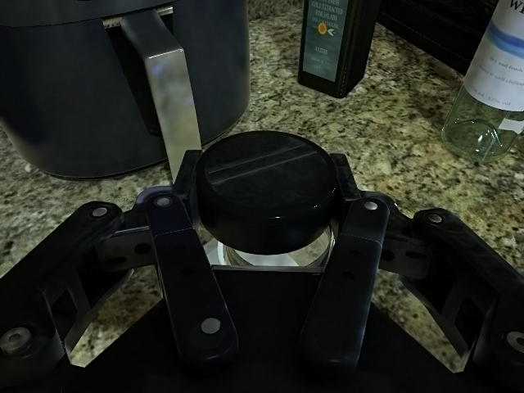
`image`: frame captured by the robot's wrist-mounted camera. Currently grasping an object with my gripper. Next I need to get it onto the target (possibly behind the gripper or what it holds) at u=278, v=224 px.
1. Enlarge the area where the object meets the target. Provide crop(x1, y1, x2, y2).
crop(160, 70, 450, 360)
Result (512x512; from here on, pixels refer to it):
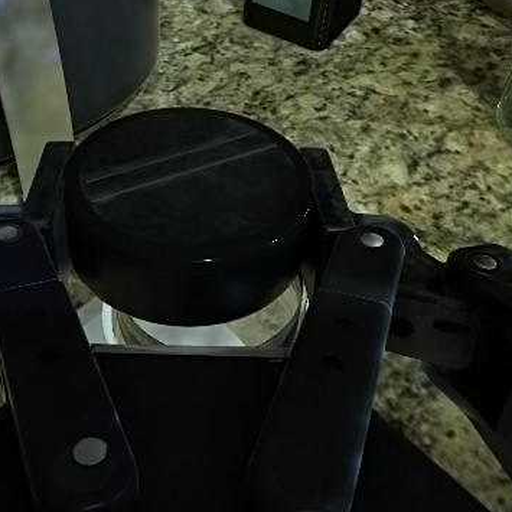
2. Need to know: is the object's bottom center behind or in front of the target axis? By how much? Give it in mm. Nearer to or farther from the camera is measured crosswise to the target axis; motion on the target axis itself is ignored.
behind, 0.7 mm
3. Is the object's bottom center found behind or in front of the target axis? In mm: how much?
behind, 0.7 mm
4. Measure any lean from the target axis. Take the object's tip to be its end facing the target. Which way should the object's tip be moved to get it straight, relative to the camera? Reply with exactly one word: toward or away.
away
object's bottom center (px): [186, 238]
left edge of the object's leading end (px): [69, 232]
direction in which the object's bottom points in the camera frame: [-0.02, 0.75, 0.66]
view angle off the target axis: 37°
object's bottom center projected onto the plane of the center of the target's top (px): [185, 270]
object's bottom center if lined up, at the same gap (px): [212, 241]
